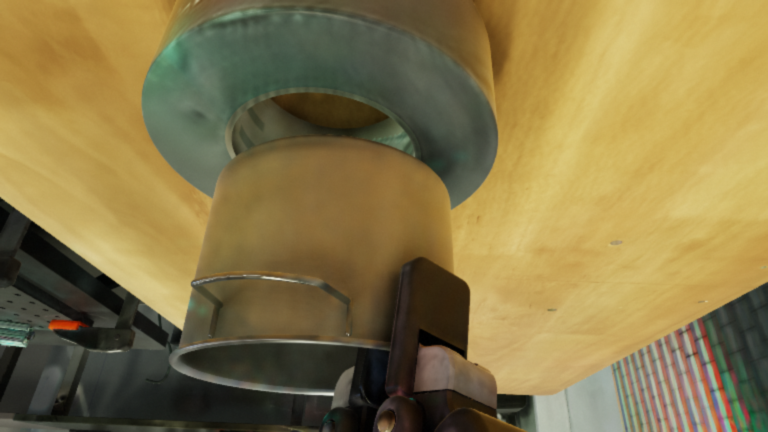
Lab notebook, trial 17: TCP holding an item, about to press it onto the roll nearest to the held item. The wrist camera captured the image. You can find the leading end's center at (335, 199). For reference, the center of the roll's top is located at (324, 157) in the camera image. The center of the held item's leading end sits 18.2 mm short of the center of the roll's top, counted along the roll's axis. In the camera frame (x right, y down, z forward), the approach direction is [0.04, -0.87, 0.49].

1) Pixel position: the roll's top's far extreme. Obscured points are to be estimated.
(317, 233)
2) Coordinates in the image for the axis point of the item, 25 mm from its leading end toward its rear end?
(331, 256)
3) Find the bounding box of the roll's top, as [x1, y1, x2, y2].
[141, 8, 497, 234]
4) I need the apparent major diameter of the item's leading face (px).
225
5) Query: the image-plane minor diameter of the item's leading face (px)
113
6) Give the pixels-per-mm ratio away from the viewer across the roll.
1.4
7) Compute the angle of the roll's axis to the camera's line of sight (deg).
54
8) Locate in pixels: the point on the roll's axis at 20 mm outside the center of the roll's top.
(319, 198)
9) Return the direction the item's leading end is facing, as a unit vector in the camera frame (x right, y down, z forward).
[0.02, -0.88, 0.47]
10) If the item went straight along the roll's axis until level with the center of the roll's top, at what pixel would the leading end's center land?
(339, 162)
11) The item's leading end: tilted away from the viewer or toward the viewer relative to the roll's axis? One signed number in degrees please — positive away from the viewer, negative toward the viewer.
-1
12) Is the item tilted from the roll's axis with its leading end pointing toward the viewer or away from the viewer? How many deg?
1 degree toward
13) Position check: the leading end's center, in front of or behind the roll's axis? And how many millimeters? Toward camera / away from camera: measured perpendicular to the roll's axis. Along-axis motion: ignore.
2.4 mm behind
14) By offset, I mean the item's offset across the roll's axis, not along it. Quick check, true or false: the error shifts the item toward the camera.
False
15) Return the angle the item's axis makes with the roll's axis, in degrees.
2
